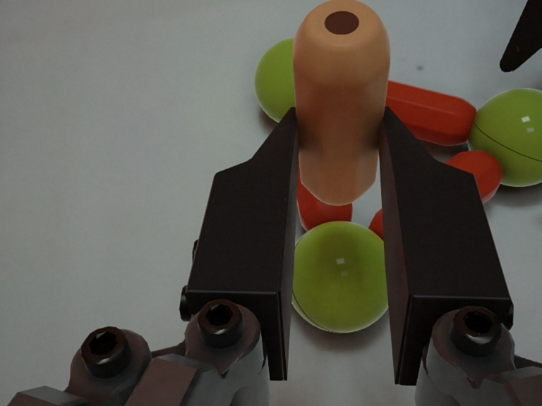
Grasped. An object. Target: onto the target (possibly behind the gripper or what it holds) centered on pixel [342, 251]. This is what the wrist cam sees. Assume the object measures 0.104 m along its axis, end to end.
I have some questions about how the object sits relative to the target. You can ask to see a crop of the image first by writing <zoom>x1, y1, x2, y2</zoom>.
<zoom>220, 140, 410, 330</zoom>
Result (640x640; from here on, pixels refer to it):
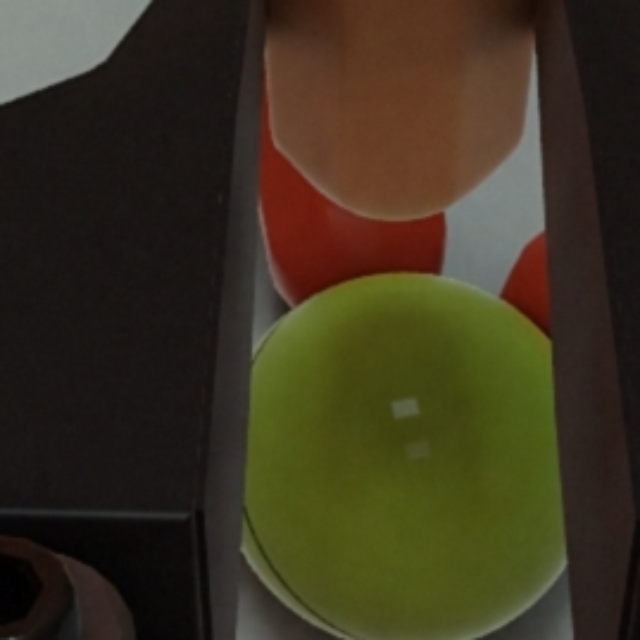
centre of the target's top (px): [411, 373]
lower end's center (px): [390, 322]
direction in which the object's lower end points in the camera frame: [0.08, 0.53, 0.84]
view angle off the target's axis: 27°
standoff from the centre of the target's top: 0.2 cm
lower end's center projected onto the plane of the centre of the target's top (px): [389, 335]
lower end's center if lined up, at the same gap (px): [412, 360]

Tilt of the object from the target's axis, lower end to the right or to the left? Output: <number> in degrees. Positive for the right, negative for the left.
1

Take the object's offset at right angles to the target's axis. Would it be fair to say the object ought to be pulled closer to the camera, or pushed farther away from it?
pulled

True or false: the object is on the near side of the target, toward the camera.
False
